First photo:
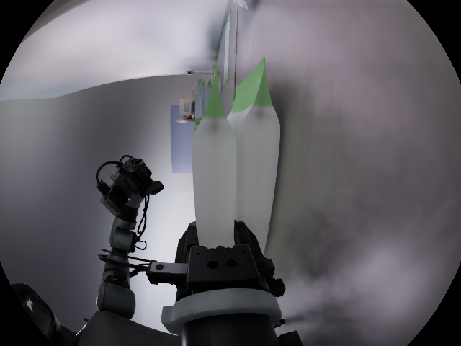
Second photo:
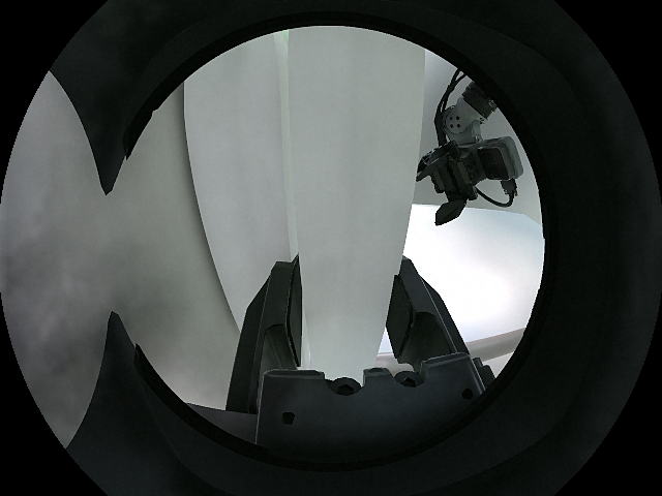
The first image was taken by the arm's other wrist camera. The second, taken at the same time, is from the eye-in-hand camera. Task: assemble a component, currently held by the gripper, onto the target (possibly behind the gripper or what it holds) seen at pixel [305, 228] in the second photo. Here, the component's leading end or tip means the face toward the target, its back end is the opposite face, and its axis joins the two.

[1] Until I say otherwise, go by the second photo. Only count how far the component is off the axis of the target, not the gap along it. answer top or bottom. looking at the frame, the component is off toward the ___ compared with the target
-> top
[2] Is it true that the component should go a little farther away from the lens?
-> Yes
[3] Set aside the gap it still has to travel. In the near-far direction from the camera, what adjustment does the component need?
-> Move it farther from the camera.
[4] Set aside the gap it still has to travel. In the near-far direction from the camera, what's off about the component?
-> It's too near the camera.
